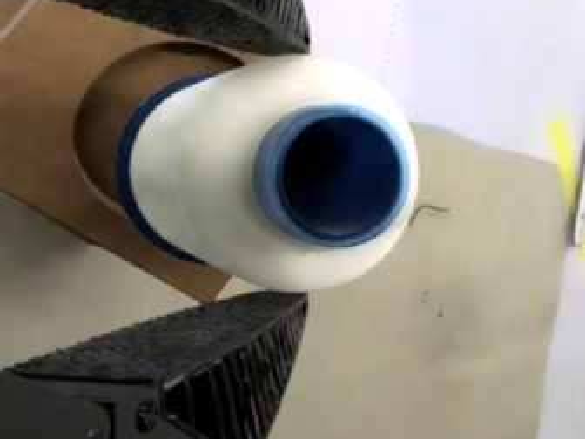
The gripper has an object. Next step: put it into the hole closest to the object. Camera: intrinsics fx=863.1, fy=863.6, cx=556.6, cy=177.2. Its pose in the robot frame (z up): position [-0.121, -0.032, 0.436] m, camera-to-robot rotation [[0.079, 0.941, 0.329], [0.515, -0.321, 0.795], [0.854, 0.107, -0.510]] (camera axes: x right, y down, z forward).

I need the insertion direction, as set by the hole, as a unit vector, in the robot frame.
[0.00, 0.47, -0.88]

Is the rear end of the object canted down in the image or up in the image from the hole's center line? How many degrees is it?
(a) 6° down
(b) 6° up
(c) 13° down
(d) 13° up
d

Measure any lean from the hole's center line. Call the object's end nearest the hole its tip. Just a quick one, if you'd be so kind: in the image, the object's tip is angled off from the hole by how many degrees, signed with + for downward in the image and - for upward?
+13°

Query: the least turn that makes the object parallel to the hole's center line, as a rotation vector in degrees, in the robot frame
[4, 11, 6]

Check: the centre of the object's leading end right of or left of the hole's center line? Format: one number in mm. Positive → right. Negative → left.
+6.7

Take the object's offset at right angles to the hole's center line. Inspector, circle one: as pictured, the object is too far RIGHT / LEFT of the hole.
Right

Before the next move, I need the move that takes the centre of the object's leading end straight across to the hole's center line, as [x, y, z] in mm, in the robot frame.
[-6.3, -5.4, -2.9]

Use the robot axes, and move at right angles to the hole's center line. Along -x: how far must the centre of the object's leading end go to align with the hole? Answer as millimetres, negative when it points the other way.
+6.3

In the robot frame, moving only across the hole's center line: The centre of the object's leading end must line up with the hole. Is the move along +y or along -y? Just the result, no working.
-y

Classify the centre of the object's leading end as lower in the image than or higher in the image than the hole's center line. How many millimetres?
Lower, 5.7 mm

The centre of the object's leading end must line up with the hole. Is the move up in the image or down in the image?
Up
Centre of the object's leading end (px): [220, 169]
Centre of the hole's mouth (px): [183, 137]
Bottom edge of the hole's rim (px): [194, 228]
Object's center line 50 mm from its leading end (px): [262, 170]
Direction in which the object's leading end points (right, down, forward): [-0.54, -0.01, 0.84]

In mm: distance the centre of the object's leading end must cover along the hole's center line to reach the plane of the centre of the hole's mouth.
Hard to tell when looking along the axis: about 18 to 49 mm. A look from the side would help.
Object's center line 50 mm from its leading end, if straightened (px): [257, 216]
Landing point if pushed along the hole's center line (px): [207, 152]
